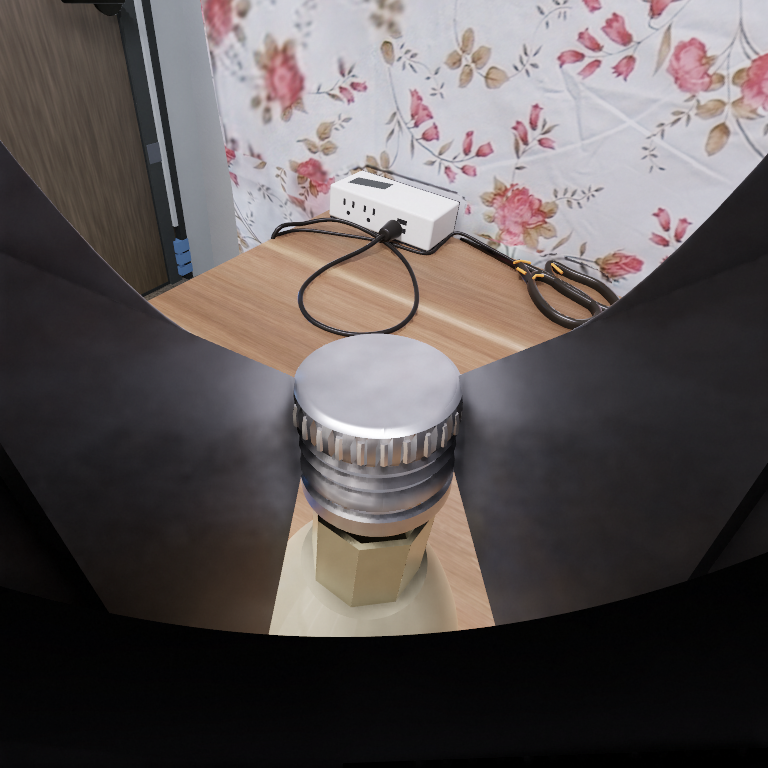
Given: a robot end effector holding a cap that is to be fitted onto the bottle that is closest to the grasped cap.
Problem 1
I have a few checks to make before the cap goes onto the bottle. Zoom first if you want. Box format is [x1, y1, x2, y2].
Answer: [270, 340, 560, 630]
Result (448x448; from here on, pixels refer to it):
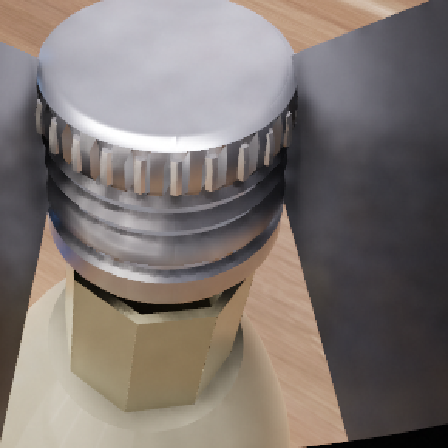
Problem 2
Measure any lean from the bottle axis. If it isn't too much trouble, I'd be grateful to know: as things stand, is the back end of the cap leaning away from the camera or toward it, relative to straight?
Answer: Away
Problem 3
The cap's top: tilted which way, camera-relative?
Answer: Away from the camera.
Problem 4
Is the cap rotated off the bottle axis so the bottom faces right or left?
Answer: right
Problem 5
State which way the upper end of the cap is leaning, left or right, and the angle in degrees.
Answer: Left, 5.5 degrees
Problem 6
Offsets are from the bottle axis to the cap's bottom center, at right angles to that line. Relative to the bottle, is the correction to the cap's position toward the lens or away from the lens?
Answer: Toward the lens
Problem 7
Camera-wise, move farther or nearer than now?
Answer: Nearer
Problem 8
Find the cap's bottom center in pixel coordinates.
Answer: x=165, y=212
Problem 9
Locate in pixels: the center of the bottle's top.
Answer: x=161, y=239
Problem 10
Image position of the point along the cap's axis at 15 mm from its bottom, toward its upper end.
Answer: x=166, y=136
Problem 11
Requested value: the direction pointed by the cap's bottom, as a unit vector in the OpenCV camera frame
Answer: [-0.02, 0.79, 0.62]
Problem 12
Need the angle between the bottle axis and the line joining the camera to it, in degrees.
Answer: 36.5
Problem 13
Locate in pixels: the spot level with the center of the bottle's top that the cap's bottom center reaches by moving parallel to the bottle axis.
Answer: x=163, y=220
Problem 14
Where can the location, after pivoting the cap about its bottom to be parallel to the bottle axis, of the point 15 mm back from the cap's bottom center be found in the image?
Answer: x=176, y=141
